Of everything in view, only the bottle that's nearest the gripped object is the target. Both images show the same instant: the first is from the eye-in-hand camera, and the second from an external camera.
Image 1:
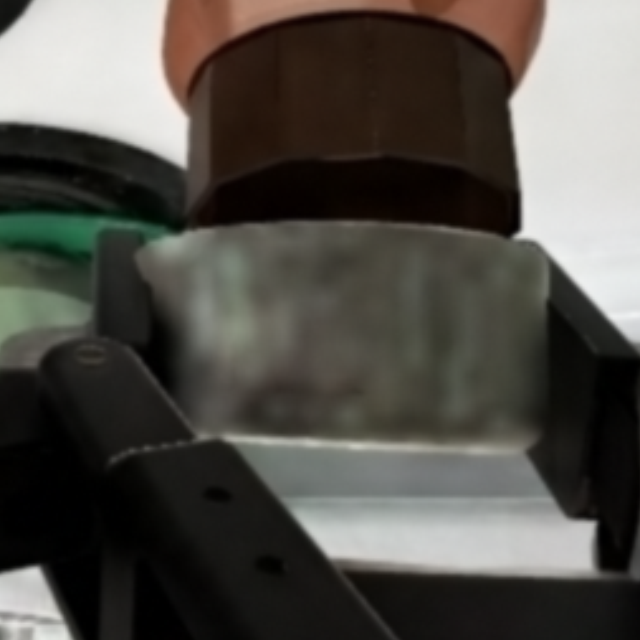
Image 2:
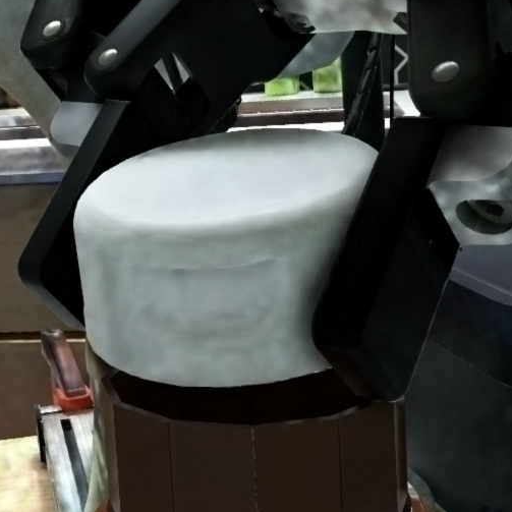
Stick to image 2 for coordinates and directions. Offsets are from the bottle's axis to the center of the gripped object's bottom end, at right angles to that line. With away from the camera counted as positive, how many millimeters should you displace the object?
-8 mm

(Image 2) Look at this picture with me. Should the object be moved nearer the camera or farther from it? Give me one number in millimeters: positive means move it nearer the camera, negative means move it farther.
+8 mm

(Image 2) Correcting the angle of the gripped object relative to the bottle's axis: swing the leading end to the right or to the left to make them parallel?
Left

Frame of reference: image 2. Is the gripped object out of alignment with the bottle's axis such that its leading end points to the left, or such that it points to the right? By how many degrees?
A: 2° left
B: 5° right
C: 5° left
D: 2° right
B

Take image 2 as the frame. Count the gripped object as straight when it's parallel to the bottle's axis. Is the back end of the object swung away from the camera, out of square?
No

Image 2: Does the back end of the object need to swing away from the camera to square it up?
Yes
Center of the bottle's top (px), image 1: (350, 224)
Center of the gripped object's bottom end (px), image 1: (331, 261)
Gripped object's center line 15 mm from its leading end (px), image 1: (334, 373)
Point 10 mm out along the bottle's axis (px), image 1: (352, 288)
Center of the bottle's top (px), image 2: (249, 374)
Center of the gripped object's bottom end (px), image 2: (247, 306)
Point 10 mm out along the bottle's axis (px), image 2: (246, 313)
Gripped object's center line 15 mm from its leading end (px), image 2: (235, 223)
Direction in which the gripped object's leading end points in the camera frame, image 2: [0.18, 0.94, 0.29]
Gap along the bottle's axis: 9 mm
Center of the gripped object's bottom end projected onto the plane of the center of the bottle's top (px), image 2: (250, 358)
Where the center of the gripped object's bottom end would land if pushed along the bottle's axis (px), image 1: (329, 202)
